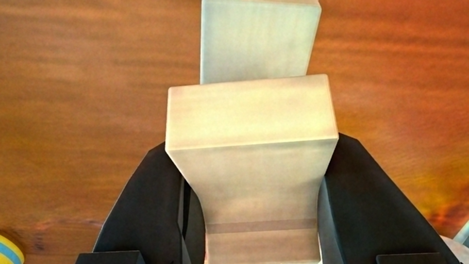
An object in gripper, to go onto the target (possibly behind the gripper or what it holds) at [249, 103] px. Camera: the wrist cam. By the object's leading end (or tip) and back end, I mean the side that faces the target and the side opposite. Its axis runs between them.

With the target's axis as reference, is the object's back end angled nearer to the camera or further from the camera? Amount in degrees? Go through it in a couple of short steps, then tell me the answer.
If it were straight, the object would be seen about 43° from end-on
It's seen about 66° from end-on
Its back end leans 66 - 43 = 23° further from the camera, so its leading end points nearer to the camera
Answer: 23 deg further
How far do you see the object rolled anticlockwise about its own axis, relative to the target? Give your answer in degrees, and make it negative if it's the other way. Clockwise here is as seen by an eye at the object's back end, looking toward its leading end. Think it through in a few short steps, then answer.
Across its leading end, its midline runs from [198, 148] to [312, 140]
Matched to the target, that would run from [197, 144] to [310, 144]
So it's rolled about 11° anticlockwise
Answer: 11
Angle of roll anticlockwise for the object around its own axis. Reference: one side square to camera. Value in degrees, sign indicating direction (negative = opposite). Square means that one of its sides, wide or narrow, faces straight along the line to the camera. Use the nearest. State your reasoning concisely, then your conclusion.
Across its leading end, its midline runs from [198, 148] to [312, 140]
Square to the camera, that would run from [197, 147] to [312, 140]
So it's rolled about 1° anticlockwise
Answer: 1
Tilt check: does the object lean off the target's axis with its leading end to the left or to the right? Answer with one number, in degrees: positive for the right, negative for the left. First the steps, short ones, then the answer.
Leading end at [254, 144]
20 mm back along its center line: [259, 222]
If it were straight, that would be at [257, 207]
The difference has a component of 1.3 px to the right
At about 4.43 px/mm, that's 1.3 / 4.43 = 0.3 mm
Its back end leans asin(0.3 / 20) = 1° that way, so its leading end points to the left
Answer: -1
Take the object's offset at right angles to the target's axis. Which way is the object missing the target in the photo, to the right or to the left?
It's missing it to the right.
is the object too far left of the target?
no
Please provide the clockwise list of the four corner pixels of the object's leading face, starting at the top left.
[167, 85], [328, 71], [303, 177], [215, 183]
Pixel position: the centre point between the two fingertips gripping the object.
[257, 168]
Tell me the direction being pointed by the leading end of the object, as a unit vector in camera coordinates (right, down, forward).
[-0.03, -0.90, 0.44]
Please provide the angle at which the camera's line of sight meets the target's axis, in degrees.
36
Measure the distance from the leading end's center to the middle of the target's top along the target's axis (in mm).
18.0
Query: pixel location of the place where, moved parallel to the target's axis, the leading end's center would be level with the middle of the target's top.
[252, 103]
